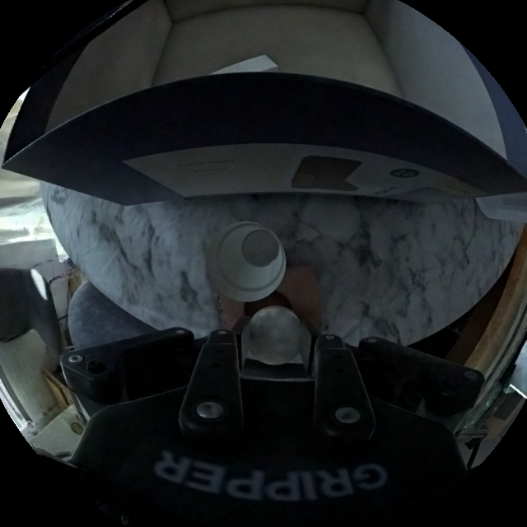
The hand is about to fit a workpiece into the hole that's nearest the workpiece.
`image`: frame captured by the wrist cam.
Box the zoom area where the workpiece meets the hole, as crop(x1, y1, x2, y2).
crop(200, 270, 320, 390)
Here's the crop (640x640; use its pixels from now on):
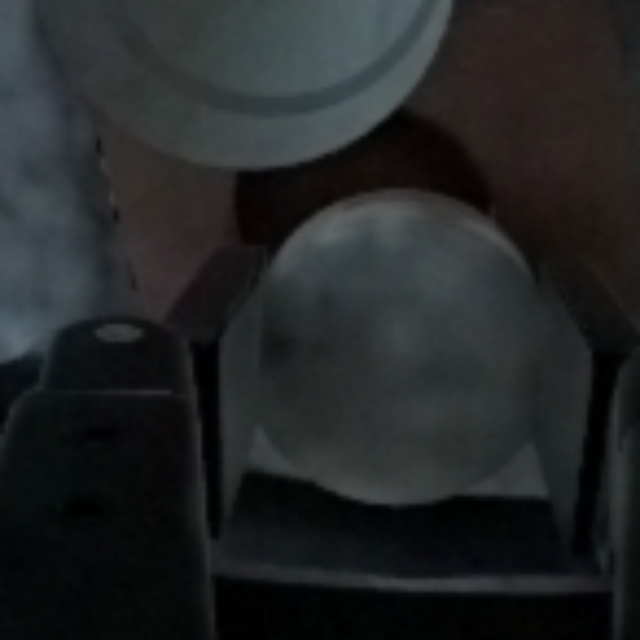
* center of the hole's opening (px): [358, 230]
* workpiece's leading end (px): [398, 325]
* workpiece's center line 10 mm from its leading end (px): [398, 352]
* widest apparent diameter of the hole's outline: 272 px
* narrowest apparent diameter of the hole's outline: 247 px
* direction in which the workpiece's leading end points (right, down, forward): [0.06, 0.00, 1.00]
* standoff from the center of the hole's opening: 11.6 mm
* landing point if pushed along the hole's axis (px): [400, 288]
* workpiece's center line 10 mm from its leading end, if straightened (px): [397, 363]
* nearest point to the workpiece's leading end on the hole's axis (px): [353, 265]
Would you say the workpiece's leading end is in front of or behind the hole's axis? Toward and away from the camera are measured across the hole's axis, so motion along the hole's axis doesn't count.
behind
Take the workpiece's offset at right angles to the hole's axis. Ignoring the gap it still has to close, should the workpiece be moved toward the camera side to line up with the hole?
Yes
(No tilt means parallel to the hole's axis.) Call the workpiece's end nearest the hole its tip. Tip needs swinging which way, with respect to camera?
Toward the camera.
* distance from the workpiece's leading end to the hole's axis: 10.4 mm
